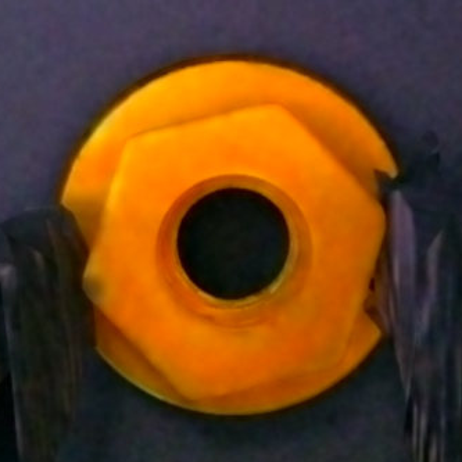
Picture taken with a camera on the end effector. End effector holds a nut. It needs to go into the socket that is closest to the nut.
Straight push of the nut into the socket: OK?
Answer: Yes. It's lined up and straight, so guide it straight in.
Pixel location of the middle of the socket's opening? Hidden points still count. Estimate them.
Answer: (231, 231)
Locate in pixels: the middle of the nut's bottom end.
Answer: (233, 238)
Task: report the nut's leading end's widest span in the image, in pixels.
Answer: 353
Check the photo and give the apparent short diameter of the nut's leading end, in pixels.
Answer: 348
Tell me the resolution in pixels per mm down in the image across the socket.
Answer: 9.8
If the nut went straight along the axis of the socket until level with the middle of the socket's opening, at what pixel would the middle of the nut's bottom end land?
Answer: (232, 233)
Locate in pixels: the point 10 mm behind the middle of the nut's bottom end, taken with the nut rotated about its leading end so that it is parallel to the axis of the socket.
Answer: (235, 247)
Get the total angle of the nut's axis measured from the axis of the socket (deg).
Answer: 1
